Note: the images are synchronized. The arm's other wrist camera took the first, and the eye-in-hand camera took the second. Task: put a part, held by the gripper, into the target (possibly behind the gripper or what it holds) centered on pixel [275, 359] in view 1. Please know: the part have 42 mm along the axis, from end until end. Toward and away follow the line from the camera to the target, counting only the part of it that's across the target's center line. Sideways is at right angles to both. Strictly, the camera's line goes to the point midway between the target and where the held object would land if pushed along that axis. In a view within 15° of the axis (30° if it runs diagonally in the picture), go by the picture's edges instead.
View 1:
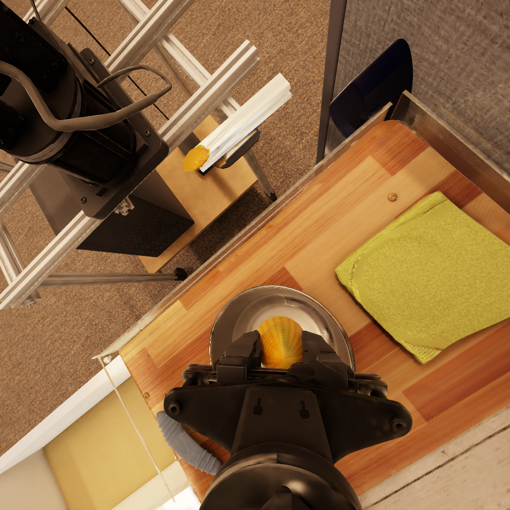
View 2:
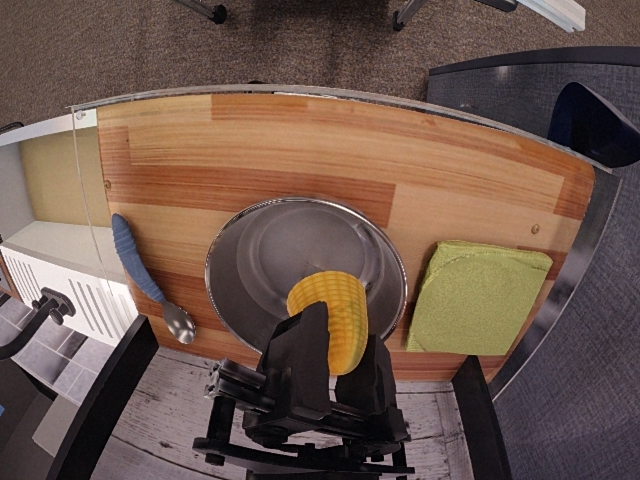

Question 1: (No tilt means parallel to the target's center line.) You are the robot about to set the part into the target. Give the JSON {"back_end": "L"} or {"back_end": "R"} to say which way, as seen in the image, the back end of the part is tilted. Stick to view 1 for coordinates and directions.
{"back_end": "R"}

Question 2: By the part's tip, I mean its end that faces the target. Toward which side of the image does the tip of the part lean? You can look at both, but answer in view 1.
Left

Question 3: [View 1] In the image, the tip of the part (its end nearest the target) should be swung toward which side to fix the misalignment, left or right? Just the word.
right

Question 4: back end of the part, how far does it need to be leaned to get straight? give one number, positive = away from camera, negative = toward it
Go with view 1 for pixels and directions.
+9°

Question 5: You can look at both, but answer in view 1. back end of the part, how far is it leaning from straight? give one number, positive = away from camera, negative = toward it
-9°

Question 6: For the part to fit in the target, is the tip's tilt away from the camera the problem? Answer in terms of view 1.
Yes

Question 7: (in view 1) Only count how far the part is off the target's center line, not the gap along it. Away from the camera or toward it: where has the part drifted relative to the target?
Toward it
